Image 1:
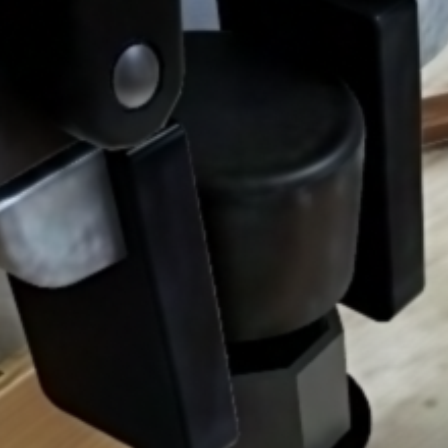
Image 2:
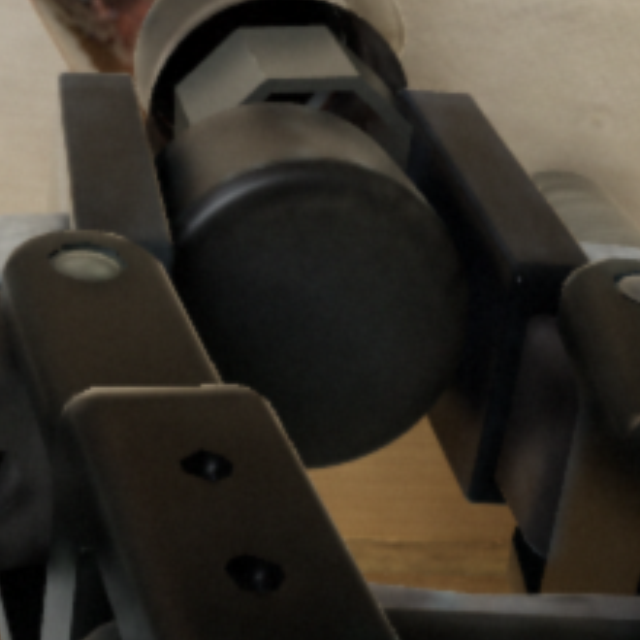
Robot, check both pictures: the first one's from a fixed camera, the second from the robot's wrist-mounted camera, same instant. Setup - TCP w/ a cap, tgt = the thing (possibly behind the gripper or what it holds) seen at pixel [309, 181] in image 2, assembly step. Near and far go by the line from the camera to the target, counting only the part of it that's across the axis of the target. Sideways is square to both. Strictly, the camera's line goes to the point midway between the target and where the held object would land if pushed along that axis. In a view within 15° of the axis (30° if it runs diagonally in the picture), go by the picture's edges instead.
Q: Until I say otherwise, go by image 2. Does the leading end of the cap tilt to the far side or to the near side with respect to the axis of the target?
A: Far side

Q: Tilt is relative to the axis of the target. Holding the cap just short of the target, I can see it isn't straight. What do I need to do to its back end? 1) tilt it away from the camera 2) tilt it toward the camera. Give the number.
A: 1

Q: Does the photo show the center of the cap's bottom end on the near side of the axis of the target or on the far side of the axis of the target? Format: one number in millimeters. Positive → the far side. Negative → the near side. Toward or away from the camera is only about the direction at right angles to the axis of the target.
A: 2.0
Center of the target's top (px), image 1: (238,318)
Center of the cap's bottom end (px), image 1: (226,256)
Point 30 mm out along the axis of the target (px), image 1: (198,49)
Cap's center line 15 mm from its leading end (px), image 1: (220,132)
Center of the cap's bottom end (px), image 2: (267,241)
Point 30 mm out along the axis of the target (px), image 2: (397,342)
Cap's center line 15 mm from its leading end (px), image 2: (300,307)
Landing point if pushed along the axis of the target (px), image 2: (260,225)
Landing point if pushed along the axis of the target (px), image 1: (230,282)

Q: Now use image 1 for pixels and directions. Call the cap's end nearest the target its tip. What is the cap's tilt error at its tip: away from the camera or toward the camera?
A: The tip is off by 2° away from the camera.

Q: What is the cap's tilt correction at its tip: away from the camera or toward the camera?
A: The tip needs 2° toward the camera.
